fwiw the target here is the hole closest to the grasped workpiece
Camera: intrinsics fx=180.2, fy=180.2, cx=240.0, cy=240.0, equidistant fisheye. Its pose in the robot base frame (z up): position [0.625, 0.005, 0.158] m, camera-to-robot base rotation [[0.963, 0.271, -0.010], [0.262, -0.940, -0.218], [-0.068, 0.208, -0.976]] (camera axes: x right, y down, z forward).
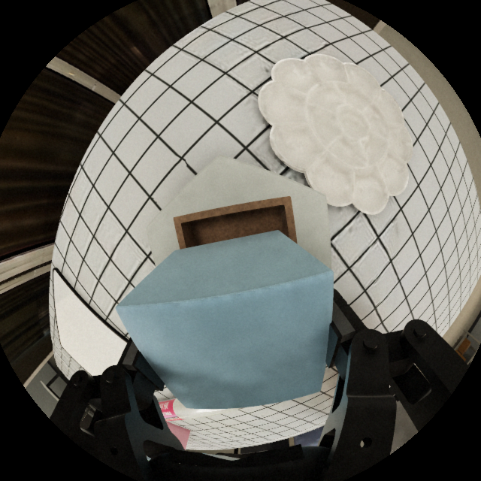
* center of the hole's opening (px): (239, 264)
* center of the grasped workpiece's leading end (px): (236, 287)
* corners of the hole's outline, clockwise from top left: (180, 223), (284, 204), (294, 300), (203, 311)
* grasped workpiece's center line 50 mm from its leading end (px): (237, 336)
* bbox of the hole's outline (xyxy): [180, 204, 294, 311]
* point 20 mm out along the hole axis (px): (237, 275)
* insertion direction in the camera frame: [0.07, -0.21, 0.98]
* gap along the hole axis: 6.8 mm
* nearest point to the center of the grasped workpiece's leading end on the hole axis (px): (239, 268)
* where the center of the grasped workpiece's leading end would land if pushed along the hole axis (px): (236, 283)
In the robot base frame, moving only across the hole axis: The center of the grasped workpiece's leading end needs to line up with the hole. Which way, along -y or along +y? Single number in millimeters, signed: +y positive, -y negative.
15.3
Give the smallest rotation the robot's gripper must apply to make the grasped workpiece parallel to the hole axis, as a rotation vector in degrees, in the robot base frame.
[1, -6, 0]
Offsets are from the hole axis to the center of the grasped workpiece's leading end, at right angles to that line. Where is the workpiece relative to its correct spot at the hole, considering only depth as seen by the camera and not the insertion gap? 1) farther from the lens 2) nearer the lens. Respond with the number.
1
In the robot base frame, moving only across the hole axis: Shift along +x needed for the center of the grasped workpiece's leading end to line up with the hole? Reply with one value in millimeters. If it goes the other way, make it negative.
-1.8
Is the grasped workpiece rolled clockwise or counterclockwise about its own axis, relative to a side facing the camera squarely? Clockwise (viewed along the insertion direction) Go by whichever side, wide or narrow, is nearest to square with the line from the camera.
counterclockwise
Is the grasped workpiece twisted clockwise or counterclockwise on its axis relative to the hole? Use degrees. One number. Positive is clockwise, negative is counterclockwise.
-1
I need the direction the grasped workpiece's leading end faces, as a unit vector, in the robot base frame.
[-0.10, -0.01, -0.99]
